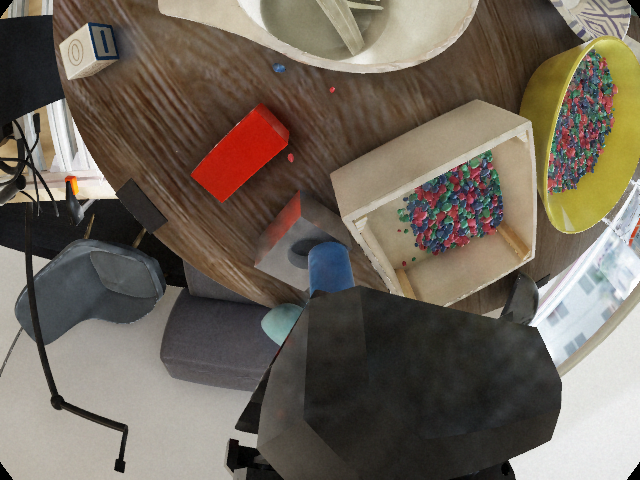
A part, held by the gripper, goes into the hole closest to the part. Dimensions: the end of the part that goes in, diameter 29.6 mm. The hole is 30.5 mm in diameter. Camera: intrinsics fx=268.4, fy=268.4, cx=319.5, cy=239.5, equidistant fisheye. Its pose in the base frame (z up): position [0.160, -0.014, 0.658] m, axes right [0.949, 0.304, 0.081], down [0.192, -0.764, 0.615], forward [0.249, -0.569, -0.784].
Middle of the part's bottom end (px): (328, 256)
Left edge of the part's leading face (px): (307, 258)
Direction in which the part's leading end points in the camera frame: [-0.07, -0.66, 0.75]
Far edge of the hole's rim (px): (310, 269)
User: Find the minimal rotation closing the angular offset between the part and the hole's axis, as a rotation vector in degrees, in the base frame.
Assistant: [-3, -1, 0]
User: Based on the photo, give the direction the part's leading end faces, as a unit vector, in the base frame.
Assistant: [-0.01, 0.06, -1.00]
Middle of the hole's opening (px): (308, 254)
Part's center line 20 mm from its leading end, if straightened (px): (331, 276)
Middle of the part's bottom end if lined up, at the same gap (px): (308, 255)
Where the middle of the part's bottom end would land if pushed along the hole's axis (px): (328, 255)
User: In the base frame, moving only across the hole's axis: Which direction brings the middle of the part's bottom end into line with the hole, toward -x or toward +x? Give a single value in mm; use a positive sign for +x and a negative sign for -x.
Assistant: -14
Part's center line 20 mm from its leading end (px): (331, 277)
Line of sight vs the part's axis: 45°
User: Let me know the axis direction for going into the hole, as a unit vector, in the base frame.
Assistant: [0.00, 0.00, -1.00]
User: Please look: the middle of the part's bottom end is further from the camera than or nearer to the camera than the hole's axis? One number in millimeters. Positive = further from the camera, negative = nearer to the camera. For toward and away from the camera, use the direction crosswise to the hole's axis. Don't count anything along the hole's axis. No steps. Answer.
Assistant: 3
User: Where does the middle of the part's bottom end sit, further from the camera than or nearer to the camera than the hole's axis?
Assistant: Further
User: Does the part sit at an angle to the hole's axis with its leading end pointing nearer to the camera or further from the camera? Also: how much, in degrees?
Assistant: Nearer, 3°
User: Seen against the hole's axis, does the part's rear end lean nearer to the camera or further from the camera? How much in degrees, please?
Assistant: Further, 3°
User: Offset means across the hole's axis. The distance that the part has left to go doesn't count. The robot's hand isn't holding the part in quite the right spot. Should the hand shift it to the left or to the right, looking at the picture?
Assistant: It should shift it to the left.
